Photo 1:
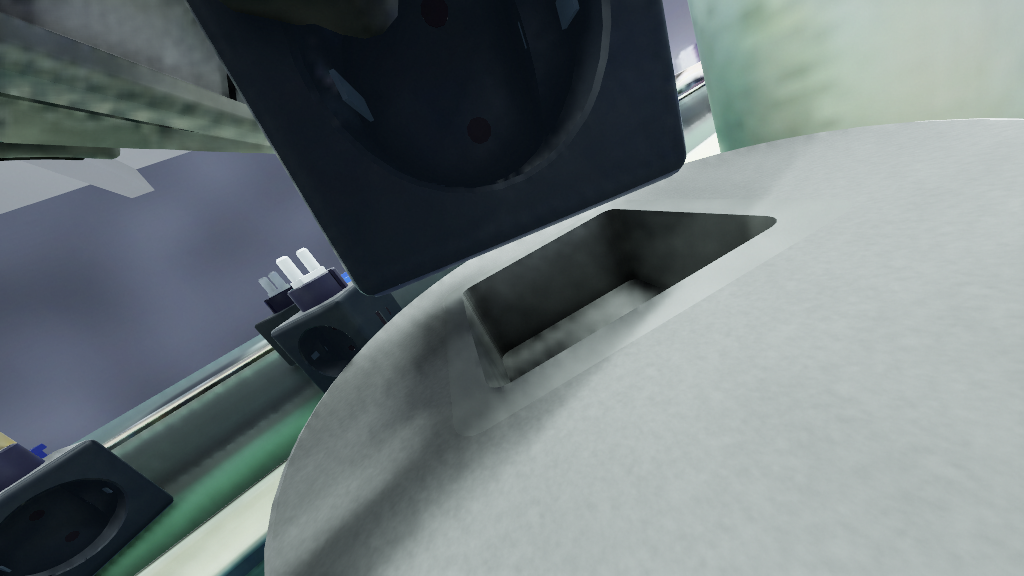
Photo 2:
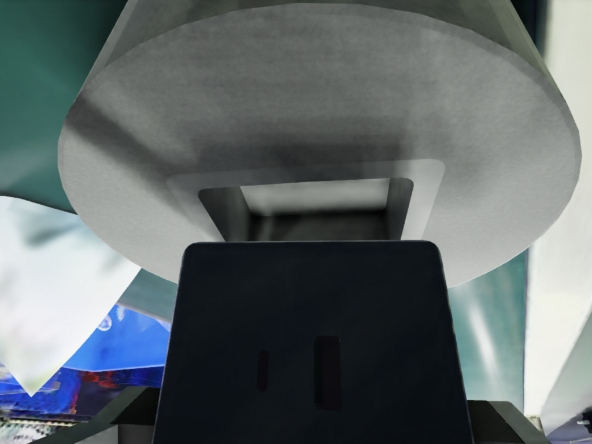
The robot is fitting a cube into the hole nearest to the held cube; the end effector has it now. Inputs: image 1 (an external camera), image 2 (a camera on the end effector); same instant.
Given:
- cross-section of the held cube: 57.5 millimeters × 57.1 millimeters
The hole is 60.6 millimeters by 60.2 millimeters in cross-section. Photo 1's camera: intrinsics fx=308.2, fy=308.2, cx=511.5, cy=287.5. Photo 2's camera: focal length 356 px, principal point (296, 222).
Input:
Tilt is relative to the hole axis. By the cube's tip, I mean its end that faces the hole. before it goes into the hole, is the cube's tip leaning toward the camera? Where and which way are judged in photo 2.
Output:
yes

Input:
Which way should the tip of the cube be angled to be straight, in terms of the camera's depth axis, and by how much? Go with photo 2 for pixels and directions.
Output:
Away from the camera, 6°

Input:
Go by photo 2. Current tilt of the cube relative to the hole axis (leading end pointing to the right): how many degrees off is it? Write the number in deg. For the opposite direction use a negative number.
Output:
-1

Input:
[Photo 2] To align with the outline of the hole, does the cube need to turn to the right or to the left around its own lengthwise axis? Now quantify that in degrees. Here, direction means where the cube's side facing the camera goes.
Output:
Left, 4°

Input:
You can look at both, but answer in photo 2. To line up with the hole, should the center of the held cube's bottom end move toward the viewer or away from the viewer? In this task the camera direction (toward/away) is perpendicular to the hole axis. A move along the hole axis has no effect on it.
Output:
Away
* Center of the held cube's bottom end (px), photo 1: (508, 224)
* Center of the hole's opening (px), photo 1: (571, 266)
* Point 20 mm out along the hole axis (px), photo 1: (539, 195)
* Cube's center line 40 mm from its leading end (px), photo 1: (436, 34)
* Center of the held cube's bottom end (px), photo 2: (311, 273)
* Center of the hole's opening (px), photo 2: (310, 237)
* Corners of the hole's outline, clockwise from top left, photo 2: (192, 188), (416, 175), (392, 271), (246, 275)
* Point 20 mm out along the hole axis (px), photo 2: (310, 294)
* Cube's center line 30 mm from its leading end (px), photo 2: (311, 387)
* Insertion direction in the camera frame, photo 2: [0.03, -0.85, 0.53]
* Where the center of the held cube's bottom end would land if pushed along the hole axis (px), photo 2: (311, 222)
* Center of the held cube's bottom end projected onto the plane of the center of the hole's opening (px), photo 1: (538, 283)
